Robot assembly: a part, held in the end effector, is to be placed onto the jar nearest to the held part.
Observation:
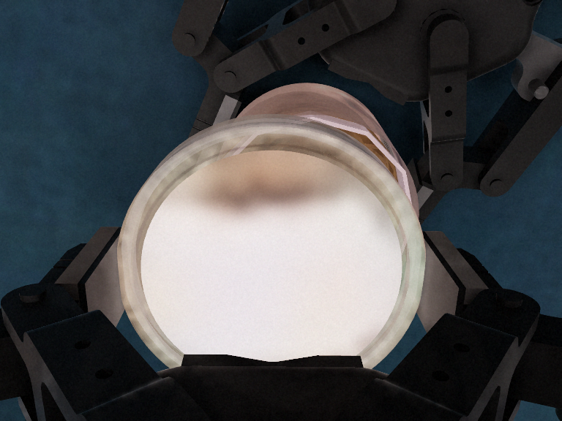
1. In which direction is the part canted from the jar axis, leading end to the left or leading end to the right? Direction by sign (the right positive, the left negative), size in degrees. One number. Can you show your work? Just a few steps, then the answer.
Leading end at (272, 254)
10 mm back along its center line: (272, 270)
If it were straight, that would be at (272, 271)
The difference has a component of 0.3 px to the left
At about 3.61 px/mm, that's 0.3 / 3.61 = 0.1 mm
Its back end leans asin(0.1 / 10) = 1° that way, so its leading end points to the right
=> 1
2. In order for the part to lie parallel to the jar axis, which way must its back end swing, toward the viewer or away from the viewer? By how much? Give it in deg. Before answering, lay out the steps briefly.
If it were straight, the part would be seen about 27° from end-on
It's seen about 26° from end-on
Its back end leans 27 - 26 = 1° toward the viewer, so its leading end points away from the viewer
=> away, 1°
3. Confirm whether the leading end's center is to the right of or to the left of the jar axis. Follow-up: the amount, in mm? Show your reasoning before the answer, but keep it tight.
Leading end at (272, 254), jar at (306, 222)
Gap along the axis ≈ 34.2 mm
Pushed straight on, it lands at (271, 211)
Its miss has a component of 34.1 px to the left
Scale that way ≈ 2.8 px/mm
Offset = 34.1 / 2.8 = 12.2 mm
=> left, 12.2 mm
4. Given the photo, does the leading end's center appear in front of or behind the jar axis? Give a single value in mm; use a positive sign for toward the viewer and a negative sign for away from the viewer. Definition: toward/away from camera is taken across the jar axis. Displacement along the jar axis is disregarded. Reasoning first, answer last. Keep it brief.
Leading end at (272, 254), jar at (306, 222)
Gap along the axis ≈ 34.2 mm
Pushed straight on, it lands at (271, 211)
Its miss has a component of 13.8 px toward the viewer
Scale that way ≈ 2.58 px/mm
Offset = 13.8 / 2.58 = 5.3 mm
=> 5.3
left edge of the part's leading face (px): (132, 268)
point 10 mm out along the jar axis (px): (308, 233)
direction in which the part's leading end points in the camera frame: [-0.02, -0.35, 0.94]
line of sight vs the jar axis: 23°
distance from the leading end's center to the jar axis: 13.3 mm
